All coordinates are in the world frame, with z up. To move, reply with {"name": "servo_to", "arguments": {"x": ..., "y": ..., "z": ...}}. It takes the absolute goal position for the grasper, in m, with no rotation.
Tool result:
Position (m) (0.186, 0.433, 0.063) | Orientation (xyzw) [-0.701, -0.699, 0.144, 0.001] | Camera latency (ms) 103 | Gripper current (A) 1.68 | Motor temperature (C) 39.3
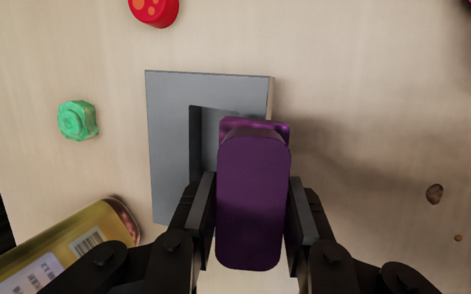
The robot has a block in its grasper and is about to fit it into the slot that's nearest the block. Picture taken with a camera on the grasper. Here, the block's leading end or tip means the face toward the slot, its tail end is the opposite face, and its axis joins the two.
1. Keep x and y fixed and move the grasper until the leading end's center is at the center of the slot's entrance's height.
{"name": "servo_to", "arguments": {"x": 0.186, "y": 0.433, "z": 0.047}}
